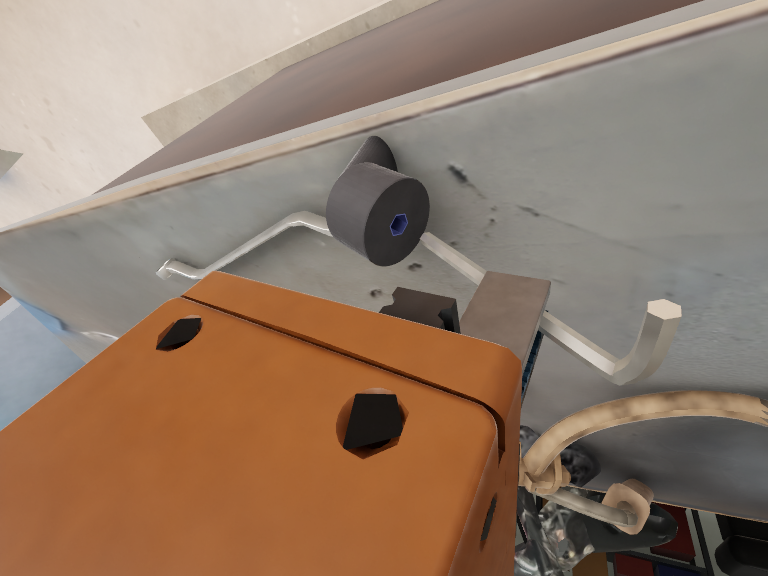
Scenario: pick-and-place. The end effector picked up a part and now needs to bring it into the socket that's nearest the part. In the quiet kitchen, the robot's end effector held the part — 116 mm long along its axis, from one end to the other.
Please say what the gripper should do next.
Tilt the part's tail end 5.2° up in the image and 14.4° away from the camera, pivoting on its leading end. Move the part 8.5 mm towards the camera. Then guide it straight in.
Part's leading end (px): (425, 238)
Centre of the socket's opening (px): (399, 224)
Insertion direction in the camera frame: [-0.67, -0.45, 0.58]
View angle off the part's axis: 41.9°
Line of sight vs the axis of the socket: 51.3°
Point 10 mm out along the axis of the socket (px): (412, 231)
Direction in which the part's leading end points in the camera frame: [-0.46, -0.48, 0.74]
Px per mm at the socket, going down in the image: 1.9
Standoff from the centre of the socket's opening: 13.2 mm
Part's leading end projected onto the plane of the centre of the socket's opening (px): (407, 229)
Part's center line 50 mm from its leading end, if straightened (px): (508, 279)
